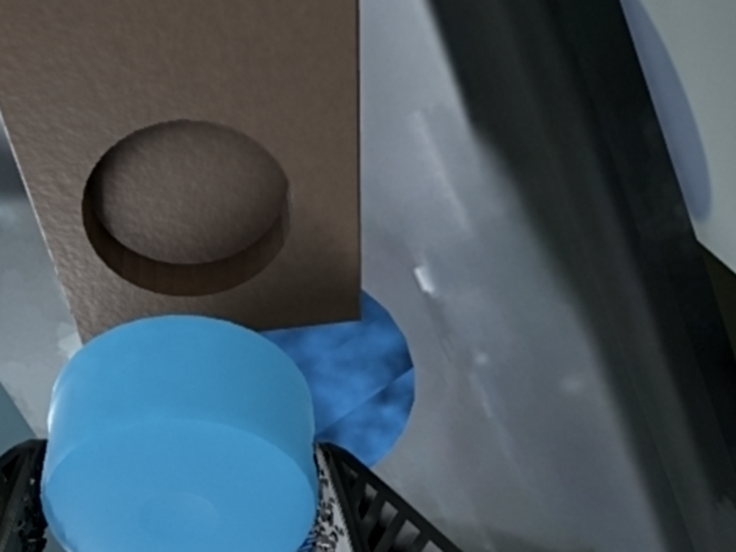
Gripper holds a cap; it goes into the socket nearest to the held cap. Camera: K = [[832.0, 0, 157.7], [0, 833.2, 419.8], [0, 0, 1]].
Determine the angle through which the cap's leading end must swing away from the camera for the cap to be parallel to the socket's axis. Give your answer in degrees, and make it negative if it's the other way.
-5
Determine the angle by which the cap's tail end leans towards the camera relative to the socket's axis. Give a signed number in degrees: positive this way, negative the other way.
5
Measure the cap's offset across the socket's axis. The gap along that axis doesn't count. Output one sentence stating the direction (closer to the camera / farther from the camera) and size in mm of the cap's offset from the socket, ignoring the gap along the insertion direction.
The cap is 6 mm closer to the camera.
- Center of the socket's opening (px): (186, 216)
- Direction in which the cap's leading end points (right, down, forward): [0.04, -0.70, 0.71]
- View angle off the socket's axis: 36°
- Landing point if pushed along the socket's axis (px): (185, 188)
